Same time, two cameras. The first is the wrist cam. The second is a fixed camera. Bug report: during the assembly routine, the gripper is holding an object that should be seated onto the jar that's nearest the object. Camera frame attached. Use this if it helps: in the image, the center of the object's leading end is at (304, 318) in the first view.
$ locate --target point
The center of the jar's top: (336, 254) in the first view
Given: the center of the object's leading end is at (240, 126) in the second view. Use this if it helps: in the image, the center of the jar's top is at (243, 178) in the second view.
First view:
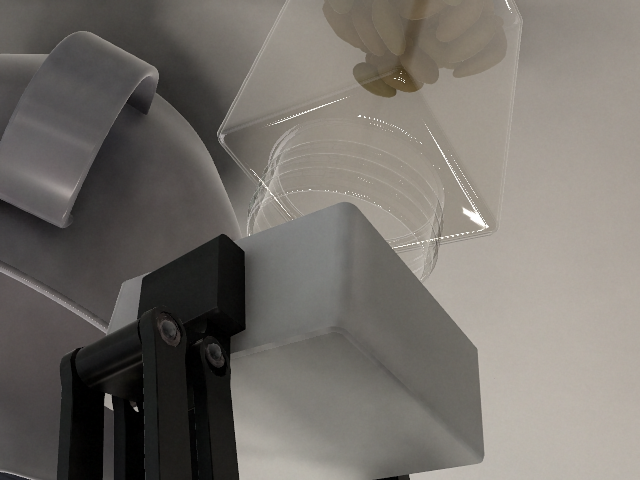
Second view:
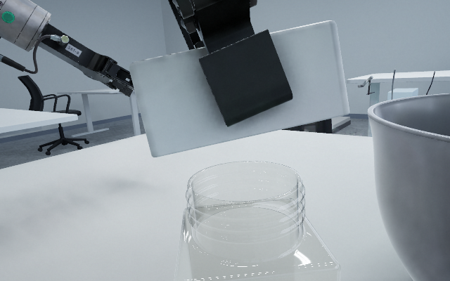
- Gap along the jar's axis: 22.0 mm
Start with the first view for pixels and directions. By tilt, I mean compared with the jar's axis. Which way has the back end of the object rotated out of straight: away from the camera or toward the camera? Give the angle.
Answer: Toward the camera, 2°
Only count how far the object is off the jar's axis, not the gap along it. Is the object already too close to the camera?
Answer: Yes
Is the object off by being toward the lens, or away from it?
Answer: Toward the lens, 3.6 mm.
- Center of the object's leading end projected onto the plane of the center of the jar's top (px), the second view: (244, 182)
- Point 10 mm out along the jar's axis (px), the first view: (326, 287)
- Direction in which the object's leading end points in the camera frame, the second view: [0.21, 0.97, 0.15]
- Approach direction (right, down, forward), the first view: [0.25, -0.75, 0.61]
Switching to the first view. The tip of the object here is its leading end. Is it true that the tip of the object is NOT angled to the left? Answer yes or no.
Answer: no
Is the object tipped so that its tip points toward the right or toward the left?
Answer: Its tip points toward the left.
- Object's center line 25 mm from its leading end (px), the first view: (292, 426)
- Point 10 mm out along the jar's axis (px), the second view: (242, 154)
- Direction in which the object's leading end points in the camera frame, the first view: [0.08, -0.77, 0.63]
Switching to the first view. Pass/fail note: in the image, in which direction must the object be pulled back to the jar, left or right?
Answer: Right
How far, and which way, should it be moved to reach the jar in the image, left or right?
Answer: 2.5 mm right
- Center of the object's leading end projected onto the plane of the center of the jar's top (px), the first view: (328, 242)
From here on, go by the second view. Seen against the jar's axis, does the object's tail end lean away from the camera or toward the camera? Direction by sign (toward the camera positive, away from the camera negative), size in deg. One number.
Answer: -4
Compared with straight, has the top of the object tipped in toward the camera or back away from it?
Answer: It has tipped 4 degrees back away from the camera.
